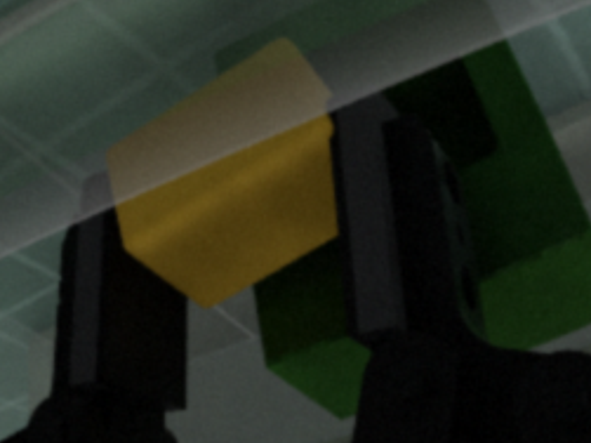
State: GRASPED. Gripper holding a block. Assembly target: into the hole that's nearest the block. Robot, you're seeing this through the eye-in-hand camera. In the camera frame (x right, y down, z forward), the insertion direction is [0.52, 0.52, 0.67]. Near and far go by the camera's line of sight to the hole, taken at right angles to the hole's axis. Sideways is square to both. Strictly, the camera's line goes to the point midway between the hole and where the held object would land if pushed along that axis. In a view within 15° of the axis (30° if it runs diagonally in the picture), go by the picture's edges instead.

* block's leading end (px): [279, 212]
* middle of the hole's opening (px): [382, 142]
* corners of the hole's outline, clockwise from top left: [278, 136], [458, 50], [501, 150], [300, 239]
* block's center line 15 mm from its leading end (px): [234, 167]
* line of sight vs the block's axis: 41°
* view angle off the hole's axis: 39°
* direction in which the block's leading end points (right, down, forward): [0.54, 0.53, 0.66]
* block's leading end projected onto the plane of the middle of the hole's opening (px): [290, 224]
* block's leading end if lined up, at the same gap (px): [373, 129]
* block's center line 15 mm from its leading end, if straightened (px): [236, 168]
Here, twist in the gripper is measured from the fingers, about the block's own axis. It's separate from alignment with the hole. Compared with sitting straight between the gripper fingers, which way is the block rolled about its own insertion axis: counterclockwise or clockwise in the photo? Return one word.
counterclockwise
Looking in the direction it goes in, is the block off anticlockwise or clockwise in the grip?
anticlockwise
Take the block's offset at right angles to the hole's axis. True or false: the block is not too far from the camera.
True
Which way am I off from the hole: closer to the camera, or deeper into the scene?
Closer to the camera.
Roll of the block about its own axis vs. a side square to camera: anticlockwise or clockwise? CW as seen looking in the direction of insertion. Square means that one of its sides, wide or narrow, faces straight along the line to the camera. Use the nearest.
clockwise
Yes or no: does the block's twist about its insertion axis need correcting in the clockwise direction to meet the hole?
Yes
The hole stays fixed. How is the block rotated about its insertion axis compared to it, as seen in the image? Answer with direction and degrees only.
counterclockwise 8 degrees
